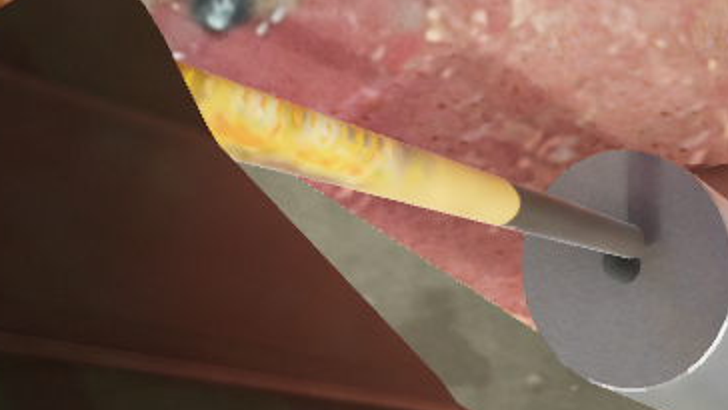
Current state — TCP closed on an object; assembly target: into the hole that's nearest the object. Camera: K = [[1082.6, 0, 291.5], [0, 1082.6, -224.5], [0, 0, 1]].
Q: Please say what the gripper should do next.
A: Swing the object's rear end 7° up in the image, pivoting on its leading end. Move the object 5 mm down in the image and 3 mm away from the camera. Then slide it straight in.
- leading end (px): (634, 242)
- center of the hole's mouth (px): (621, 262)
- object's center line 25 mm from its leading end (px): (573, 223)
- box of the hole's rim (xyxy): [602, 241, 640, 284]
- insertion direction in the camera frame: [0.61, 0.52, 0.60]
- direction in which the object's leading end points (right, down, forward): [0.68, 0.41, 0.61]
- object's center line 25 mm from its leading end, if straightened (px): (580, 210)
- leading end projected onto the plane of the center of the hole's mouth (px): (642, 247)
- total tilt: 7°
